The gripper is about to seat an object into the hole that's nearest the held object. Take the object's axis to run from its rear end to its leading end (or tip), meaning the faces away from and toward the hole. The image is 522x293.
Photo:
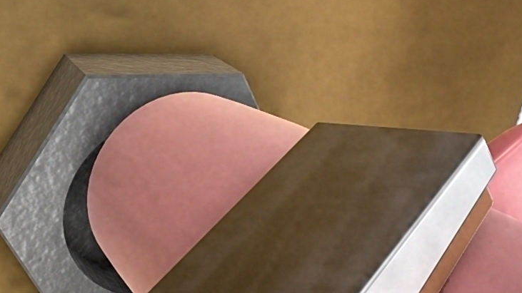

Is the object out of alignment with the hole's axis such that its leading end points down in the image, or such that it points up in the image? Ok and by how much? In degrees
3.0° down
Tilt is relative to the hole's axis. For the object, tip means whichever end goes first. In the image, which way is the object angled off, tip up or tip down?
Tip down
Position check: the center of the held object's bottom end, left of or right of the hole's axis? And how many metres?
0.0010 m right
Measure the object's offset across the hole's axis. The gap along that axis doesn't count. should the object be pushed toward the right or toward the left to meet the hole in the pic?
toward the left
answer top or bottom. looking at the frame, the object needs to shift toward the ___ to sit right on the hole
bottom
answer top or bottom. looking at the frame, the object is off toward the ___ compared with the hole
top
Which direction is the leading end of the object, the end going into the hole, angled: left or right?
left
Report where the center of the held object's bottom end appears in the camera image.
(181, 186)
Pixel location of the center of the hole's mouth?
(160, 208)
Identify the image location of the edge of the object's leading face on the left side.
(85, 207)
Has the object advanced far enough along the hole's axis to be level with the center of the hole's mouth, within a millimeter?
no
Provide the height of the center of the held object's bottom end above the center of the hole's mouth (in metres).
0.0104
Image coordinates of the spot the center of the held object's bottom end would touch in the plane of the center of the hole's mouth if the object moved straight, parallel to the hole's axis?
(163, 167)
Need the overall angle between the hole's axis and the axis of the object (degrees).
4.7
